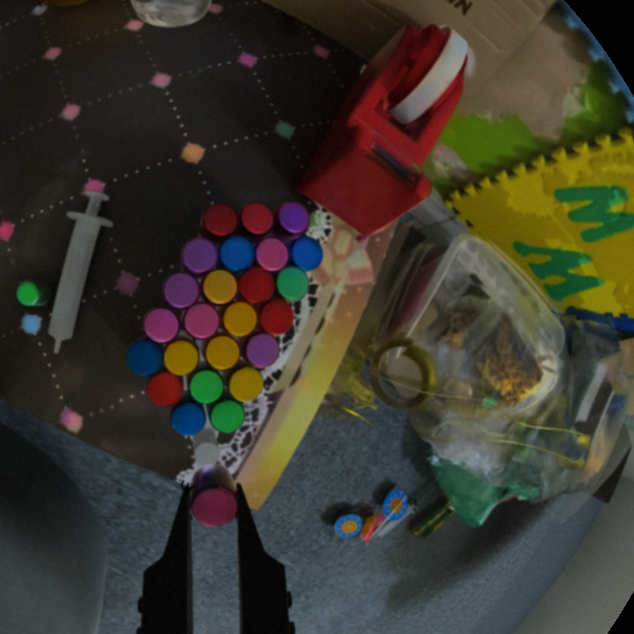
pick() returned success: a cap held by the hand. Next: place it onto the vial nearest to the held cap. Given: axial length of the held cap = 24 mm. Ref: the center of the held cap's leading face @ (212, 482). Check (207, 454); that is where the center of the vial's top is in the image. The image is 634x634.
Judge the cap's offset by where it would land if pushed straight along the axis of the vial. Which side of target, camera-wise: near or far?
Far.
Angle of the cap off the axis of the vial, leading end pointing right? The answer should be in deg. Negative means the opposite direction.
+2
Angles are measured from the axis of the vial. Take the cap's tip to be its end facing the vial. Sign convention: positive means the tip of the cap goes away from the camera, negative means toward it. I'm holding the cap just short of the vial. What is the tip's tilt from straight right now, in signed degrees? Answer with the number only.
6
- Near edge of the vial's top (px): (204, 442)
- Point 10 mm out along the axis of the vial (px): (209, 463)
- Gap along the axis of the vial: 25.4 mm
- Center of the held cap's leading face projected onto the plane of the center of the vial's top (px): (207, 457)
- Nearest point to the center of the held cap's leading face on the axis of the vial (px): (212, 479)
